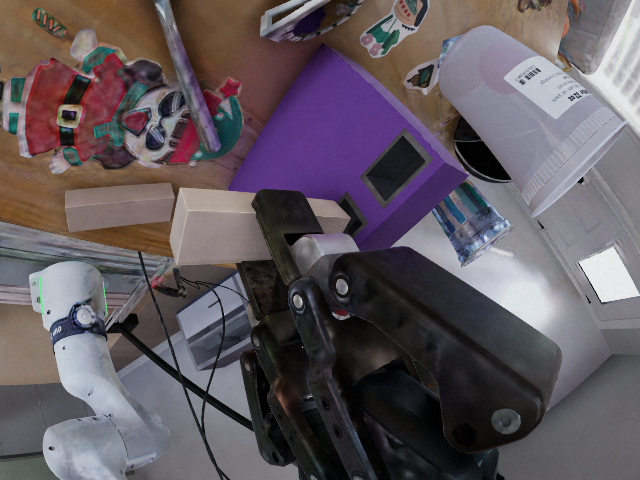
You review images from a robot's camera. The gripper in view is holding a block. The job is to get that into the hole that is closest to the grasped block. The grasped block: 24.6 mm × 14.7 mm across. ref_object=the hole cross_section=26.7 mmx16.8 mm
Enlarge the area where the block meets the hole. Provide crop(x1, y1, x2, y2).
crop(130, 110, 380, 360)
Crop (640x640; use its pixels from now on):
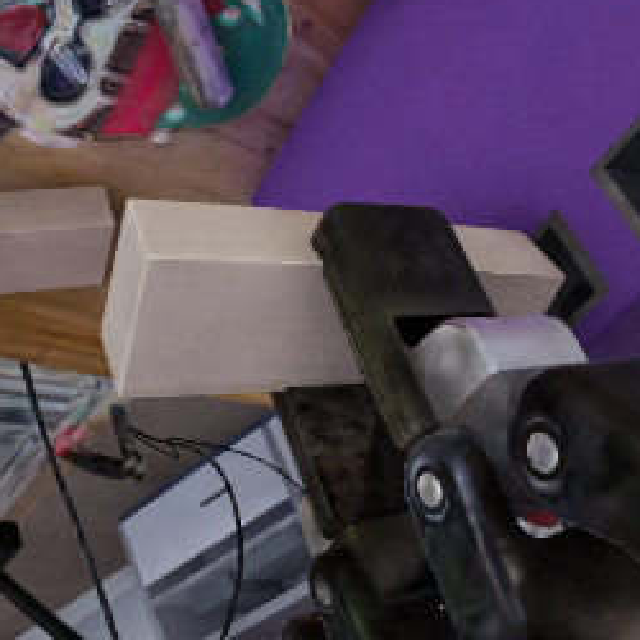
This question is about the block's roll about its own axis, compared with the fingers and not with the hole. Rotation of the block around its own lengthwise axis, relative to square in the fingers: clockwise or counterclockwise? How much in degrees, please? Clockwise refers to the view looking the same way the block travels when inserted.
Counterclockwise, 15.3°
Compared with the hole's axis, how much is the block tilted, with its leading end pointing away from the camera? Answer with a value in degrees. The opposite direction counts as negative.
-6.2
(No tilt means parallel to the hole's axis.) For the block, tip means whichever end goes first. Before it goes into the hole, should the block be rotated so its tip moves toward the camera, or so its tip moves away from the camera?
It should be rotated so its tip moves away from the camera.
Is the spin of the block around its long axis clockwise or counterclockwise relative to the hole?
Counterclockwise
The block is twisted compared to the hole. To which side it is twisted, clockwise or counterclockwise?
Counterclockwise
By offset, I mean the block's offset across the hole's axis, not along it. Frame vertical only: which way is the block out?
Toward the bottom
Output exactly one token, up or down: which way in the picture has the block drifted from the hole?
down
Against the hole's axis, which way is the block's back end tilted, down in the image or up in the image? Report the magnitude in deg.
Up, 1.9°
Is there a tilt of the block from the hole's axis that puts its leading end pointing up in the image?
No
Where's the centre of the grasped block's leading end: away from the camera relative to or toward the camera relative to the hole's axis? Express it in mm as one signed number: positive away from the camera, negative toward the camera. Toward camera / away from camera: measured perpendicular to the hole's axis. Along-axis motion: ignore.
-1.8
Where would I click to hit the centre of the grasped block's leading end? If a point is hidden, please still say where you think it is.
(515, 305)
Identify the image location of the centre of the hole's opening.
(531, 301)
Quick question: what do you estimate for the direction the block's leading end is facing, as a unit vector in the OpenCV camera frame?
[0.76, -0.01, 0.66]
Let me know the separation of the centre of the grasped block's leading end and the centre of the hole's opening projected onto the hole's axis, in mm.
6.9 mm
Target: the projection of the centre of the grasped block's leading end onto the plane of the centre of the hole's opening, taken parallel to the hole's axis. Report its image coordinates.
(538, 305)
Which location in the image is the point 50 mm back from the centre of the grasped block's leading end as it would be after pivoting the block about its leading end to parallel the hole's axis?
(294, 311)
